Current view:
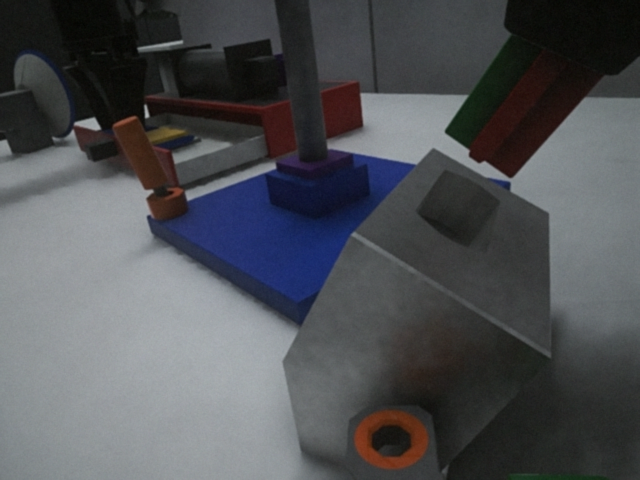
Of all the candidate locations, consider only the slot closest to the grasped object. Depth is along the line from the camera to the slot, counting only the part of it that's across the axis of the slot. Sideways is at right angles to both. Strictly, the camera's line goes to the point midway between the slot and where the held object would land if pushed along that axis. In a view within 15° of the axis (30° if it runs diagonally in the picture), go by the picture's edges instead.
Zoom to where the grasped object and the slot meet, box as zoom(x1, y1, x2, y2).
zoom(270, 0, 640, 370)
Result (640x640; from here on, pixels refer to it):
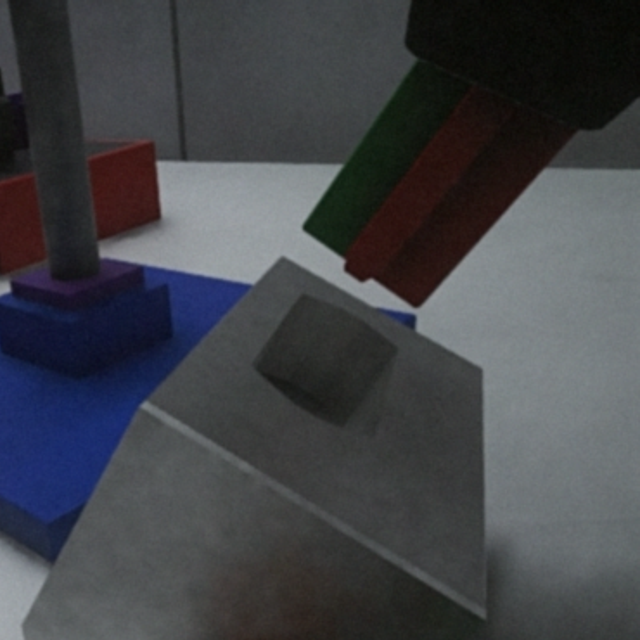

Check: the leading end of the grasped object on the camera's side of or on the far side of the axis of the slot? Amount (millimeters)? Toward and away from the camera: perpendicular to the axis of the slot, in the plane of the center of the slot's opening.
far side, 2 mm

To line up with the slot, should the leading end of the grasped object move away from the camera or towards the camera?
towards

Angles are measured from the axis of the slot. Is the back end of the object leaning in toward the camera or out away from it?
toward

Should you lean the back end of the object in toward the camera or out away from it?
away

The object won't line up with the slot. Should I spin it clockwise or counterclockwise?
Spin it 1.8° counterclockwise.

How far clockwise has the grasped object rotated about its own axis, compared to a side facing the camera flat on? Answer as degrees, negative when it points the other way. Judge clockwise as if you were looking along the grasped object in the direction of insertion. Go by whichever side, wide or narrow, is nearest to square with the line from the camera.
-1.0

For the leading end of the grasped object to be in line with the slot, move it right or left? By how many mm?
right, 4 mm

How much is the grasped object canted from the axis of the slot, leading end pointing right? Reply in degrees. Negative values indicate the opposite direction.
-5.3

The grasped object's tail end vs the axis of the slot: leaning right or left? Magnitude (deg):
right, 5.3°

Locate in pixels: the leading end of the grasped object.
(395, 217)

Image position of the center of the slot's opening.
(333, 355)

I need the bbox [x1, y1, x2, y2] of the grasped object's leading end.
[302, 145, 470, 308]

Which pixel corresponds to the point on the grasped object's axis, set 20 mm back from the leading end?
(485, 100)

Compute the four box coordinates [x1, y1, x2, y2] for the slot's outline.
[254, 295, 397, 433]

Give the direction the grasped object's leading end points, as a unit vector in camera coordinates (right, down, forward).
[-0.36, 0.62, 0.70]

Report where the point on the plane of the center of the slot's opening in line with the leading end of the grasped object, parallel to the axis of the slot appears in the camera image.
(315, 341)
